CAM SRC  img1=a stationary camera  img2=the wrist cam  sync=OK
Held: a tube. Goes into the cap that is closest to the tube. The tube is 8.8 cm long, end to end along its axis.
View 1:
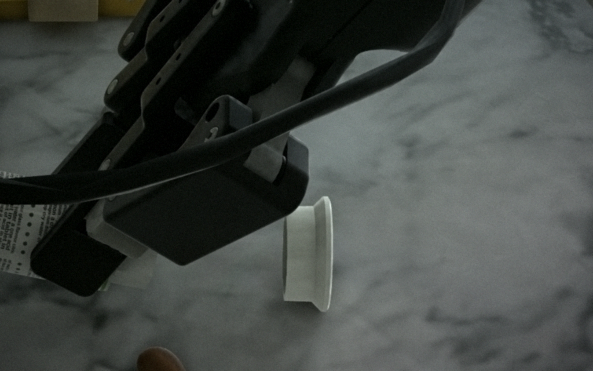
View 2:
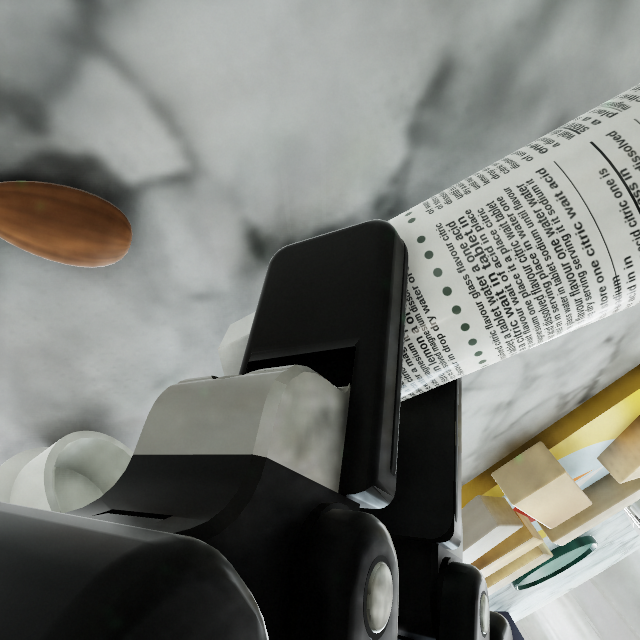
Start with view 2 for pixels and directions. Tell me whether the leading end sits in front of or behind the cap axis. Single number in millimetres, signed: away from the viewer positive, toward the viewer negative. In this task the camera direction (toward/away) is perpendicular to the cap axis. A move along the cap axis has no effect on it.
-1.5
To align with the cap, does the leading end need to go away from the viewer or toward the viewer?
Away
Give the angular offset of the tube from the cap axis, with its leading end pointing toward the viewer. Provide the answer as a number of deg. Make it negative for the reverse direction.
-10
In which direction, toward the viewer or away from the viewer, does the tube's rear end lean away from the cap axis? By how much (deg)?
10° toward
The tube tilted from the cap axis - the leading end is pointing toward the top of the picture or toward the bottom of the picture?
Up
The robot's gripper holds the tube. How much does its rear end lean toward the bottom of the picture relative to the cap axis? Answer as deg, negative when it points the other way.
10
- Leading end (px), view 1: (153, 250)
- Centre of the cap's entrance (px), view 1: (284, 253)
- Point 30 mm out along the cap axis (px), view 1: (185, 252)
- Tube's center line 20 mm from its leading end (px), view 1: (88, 237)
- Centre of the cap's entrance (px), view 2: (108, 490)
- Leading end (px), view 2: (257, 380)
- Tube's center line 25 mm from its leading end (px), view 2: (373, 325)
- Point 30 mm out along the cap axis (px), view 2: (220, 406)
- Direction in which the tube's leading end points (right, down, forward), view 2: [-0.86, 0.43, 0.28]
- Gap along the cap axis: 39.8 mm
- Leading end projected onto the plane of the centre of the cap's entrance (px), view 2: (104, 494)
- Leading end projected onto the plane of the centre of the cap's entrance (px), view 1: (285, 252)
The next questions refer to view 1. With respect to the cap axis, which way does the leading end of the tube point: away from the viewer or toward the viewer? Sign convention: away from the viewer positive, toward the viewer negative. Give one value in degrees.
9
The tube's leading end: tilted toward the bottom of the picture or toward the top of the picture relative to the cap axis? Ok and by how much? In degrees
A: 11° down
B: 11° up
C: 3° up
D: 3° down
A
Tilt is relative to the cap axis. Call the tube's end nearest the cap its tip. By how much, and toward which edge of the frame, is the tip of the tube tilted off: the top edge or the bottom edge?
11° toward the bottom edge
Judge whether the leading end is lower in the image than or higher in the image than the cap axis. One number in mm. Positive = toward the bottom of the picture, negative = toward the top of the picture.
-0.3
